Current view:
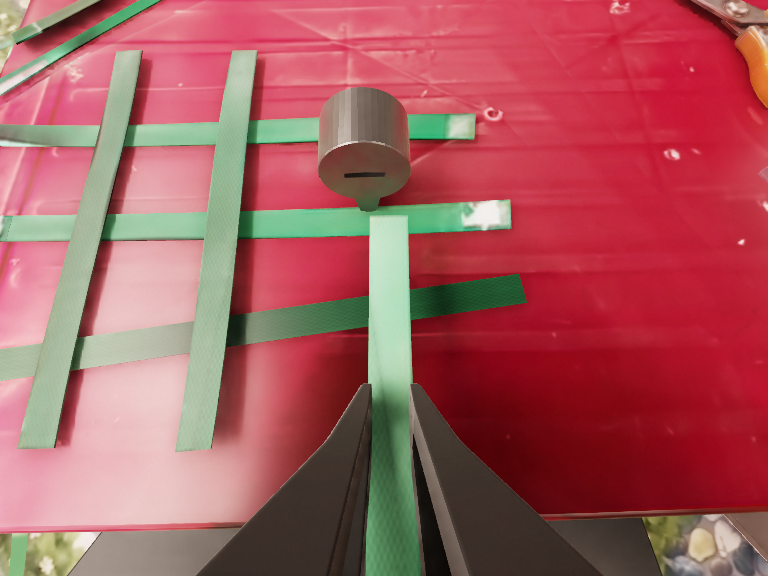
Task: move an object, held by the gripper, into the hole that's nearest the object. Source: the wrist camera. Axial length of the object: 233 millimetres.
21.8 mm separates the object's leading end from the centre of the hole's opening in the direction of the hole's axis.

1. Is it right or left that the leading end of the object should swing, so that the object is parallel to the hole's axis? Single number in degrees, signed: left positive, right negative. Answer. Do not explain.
1
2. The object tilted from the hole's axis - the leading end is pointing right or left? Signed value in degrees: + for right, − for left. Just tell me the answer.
1
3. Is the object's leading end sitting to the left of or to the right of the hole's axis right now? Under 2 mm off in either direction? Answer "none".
right
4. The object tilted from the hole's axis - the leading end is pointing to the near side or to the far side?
far side
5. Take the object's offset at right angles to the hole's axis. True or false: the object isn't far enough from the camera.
True
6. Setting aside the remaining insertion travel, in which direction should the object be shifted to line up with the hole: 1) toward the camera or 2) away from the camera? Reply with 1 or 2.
2
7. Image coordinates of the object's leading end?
[388, 215]
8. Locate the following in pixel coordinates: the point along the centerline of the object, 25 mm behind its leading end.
[389, 270]
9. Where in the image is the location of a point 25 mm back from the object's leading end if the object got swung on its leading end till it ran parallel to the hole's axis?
[390, 272]
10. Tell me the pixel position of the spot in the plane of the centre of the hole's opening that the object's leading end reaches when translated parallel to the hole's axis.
[387, 171]
